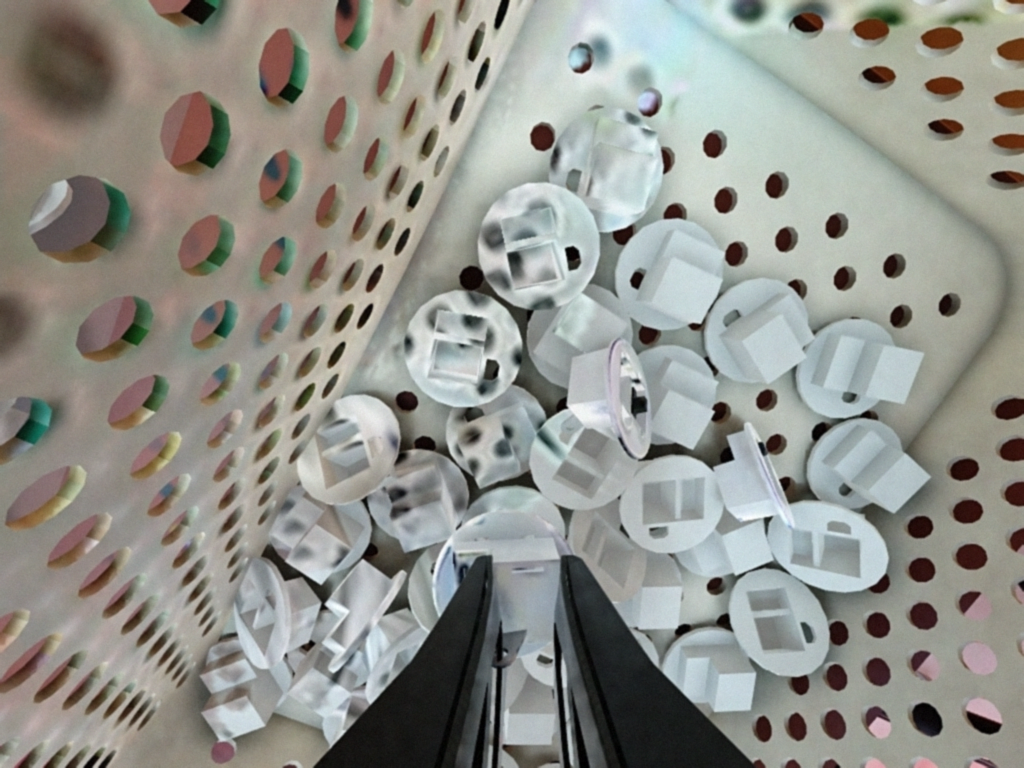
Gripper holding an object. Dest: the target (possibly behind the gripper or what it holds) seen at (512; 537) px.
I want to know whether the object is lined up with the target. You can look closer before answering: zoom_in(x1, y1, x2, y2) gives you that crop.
zoom_in(290, 378, 680, 768)
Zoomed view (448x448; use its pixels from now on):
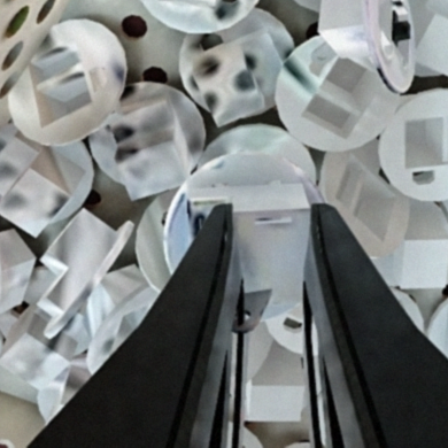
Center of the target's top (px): (255, 182)
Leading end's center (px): (248, 232)
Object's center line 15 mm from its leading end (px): (251, 266)
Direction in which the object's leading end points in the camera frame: [-0.05, 0.03, 1.00]
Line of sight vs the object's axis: 22°
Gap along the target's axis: 0.0349 m
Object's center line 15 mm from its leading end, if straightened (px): (252, 287)
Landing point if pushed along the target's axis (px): (242, 148)

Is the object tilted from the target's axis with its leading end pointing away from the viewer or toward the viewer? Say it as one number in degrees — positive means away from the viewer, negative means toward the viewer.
+15

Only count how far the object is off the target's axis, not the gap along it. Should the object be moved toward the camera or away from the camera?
away from the camera

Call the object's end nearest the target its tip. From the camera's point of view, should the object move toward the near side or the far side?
Toward the far side.

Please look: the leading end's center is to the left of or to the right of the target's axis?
Left

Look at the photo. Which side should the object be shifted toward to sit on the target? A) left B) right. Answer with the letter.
B
